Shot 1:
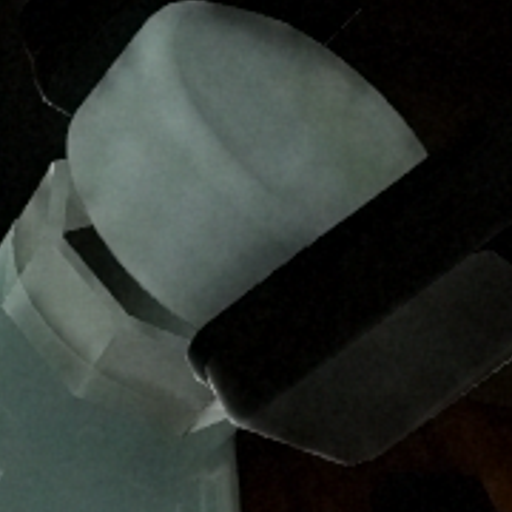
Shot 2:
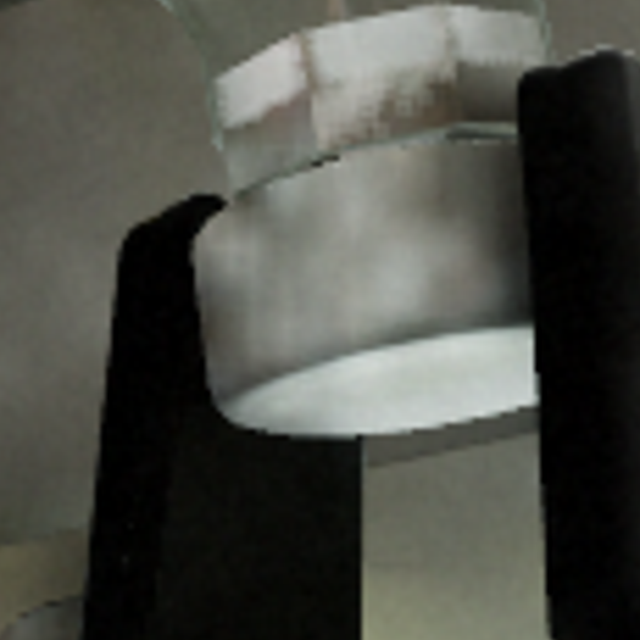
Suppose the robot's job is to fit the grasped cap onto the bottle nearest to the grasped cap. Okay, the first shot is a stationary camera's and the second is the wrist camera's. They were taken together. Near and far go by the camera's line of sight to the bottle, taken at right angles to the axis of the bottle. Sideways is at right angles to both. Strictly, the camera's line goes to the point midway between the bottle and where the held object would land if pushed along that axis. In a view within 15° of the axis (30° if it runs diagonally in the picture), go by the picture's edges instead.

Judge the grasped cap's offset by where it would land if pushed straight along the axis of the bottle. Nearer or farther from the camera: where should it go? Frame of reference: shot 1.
nearer

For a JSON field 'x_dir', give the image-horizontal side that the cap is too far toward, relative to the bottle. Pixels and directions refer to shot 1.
right

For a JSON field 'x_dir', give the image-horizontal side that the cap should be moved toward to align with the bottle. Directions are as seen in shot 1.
left

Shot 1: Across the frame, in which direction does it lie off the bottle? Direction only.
right

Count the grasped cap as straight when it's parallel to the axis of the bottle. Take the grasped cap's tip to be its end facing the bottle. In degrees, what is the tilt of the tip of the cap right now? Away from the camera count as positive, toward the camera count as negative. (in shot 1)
-3°

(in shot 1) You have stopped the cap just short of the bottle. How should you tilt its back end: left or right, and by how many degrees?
Left, 5°
